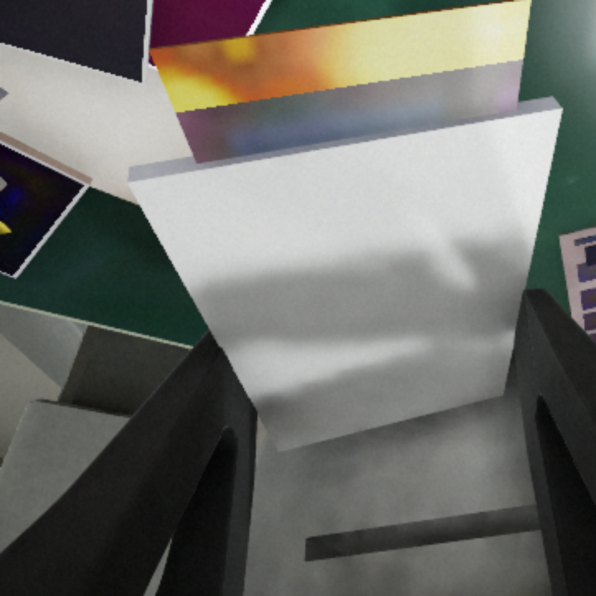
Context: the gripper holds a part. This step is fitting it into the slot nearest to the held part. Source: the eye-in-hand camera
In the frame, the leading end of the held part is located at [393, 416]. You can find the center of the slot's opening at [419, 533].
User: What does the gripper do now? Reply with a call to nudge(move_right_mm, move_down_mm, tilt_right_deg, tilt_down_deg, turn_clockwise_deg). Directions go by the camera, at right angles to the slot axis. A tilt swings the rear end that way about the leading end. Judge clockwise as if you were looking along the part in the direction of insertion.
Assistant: nudge(3.2, 19.7, -18, 4, 12)
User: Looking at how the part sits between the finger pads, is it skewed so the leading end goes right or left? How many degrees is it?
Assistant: 0°
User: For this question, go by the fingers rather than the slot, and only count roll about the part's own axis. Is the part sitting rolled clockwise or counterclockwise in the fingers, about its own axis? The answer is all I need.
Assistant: Counterclockwise
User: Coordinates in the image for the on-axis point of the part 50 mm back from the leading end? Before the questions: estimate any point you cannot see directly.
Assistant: [371, 230]
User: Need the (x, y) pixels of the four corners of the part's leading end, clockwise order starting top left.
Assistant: [280, 438], [496, 385], [500, 396], [281, 451]
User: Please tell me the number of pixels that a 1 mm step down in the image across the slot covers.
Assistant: 6.0
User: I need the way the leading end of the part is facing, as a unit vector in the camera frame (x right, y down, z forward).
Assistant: [0.01, 0.64, 0.77]
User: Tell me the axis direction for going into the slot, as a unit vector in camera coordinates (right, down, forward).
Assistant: [0.31, 0.56, 0.77]
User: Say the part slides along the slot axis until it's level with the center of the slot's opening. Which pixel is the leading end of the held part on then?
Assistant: [405, 429]
